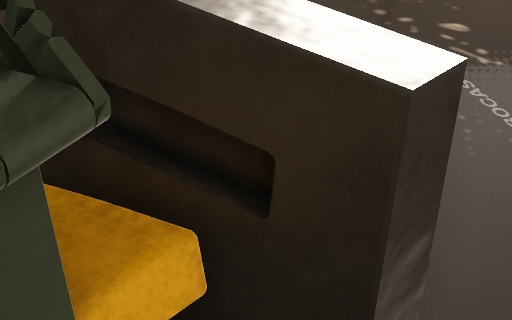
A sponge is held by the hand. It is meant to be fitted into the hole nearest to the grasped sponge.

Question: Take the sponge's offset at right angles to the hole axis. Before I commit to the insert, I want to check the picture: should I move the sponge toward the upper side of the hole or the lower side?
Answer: Move it toward the upper side in the picture.
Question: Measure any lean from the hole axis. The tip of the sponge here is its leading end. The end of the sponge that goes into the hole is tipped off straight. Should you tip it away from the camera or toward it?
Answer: away
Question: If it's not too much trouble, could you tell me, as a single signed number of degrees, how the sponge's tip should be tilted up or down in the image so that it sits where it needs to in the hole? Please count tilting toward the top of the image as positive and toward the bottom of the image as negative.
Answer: -4°
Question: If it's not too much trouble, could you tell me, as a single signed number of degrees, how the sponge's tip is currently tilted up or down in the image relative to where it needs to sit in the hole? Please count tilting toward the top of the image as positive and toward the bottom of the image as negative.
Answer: +4°
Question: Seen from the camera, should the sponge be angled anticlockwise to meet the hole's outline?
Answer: No
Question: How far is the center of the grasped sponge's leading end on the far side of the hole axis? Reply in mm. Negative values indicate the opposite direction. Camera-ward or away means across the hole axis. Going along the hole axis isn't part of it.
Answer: 12
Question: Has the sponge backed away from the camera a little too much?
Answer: Yes
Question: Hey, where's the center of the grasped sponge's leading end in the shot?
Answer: (100, 226)
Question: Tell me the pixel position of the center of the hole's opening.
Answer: (158, 136)
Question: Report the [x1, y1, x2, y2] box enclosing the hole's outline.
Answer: [55, 58, 276, 221]
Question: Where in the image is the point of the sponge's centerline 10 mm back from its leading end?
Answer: (75, 242)
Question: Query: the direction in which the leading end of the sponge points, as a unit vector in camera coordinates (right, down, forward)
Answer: [0.64, -0.43, 0.64]
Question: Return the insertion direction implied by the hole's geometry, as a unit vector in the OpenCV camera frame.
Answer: [0.59, -0.33, 0.73]
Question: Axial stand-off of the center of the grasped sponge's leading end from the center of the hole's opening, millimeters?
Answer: 25 mm
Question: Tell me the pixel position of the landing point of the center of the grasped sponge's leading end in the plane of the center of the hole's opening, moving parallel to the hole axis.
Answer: (158, 194)
